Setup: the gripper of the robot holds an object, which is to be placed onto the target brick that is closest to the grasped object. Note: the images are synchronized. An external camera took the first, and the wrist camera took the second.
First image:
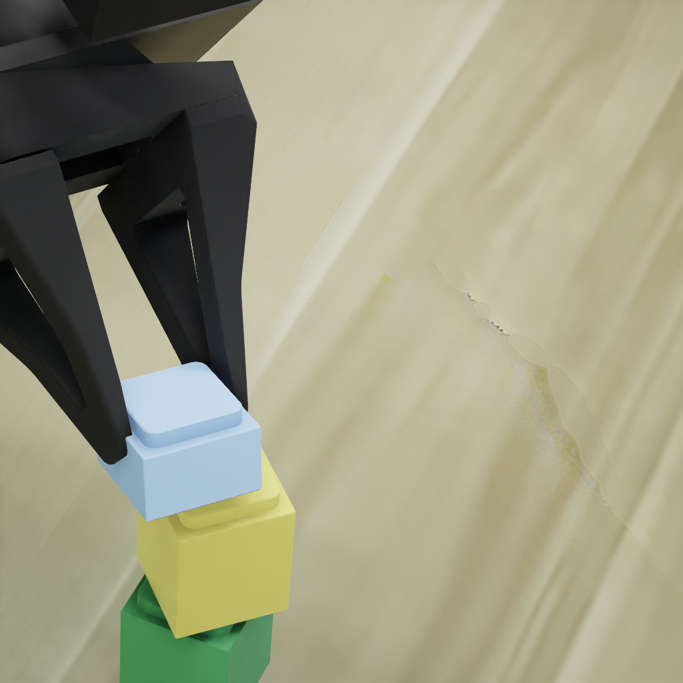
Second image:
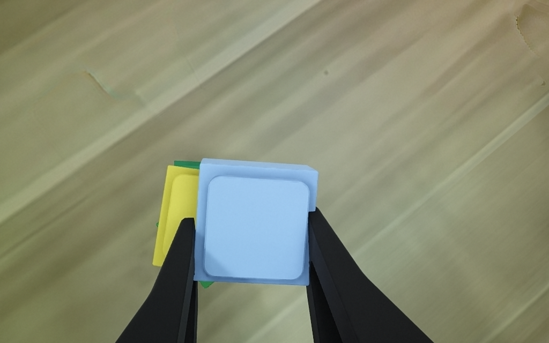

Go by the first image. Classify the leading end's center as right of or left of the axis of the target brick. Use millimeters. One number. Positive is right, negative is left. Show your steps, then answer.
Leading end at x=179, y=476, target brick at x=217, y=470
Gap along the axis ≈ 5.4 mm
Pushed straight on, it lands at x=178, y=490
Its miss has a component of 37.9 px left
Scale that way ≈ 3.92 px/mm
Offset = 37.9 / 3.92 = 9.7 mm
Answer: -9.7

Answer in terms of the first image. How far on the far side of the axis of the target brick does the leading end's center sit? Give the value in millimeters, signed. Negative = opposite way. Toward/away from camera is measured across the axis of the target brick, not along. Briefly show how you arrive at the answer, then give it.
Leading end at x=179, y=476, target brick at x=217, y=470
Gap along the axis ≈ 5.4 mm
Pushed straight on, it lands at x=178, y=490
Its miss has a component of 21.4 px closer to the camera
Scale that way ≈ 2.82 px/mm
Offset = 21.4 / 2.82 = 7.6 mm
Answer: -7.6

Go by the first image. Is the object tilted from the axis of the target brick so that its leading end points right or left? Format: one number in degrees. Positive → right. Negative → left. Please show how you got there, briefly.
Leading end at x=179, y=476
20 mm back along its center line: x=176, y=409
If it were straight, that would be at x=181, y=419
The difference has a component of 5.6 px left
At about 4.03 px/mm, that's 5.6 / 4.03 = 1.4 mm
Its back end leans asin(1.4 / 20) = 4° that way, so its leading end points right
Answer: 4

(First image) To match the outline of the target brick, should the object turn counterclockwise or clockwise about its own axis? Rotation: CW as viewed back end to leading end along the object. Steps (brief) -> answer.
Across its leading end, its midline runs from x=121, y=492 to x=235, y=460
Matched to the target brick, that would run from x=119, y=489 to x=237, y=462
So it's rolled about 4° counterclockwise
Answer: Clockwise

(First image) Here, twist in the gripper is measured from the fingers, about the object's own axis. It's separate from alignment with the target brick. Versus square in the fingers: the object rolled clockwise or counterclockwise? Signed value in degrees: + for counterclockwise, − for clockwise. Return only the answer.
-6

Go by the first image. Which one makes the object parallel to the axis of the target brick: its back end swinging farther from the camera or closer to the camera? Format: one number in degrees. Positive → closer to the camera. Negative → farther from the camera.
12

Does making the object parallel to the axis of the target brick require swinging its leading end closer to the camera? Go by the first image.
No
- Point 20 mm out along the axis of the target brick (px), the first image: x=220, y=415
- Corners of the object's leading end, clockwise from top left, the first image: x=96, y=461, x=209, y=430, x=262, y=490, x=146, y=524
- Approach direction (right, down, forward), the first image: [-0.07, 0.73, 0.68]
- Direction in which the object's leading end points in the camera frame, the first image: [0.01, 0.86, 0.51]
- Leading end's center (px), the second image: x=251, y=213
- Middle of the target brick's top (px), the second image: x=210, y=220
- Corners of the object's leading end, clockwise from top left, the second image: x=202, y=157, x=307, y=165, x=299, y=267, x=195, y=262
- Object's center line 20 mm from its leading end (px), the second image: x=255, y=226
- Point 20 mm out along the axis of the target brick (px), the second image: x=212, y=217
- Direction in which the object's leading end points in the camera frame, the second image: [-0.10, -0.10, 0.99]
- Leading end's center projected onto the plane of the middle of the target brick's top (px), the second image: x=250, y=214
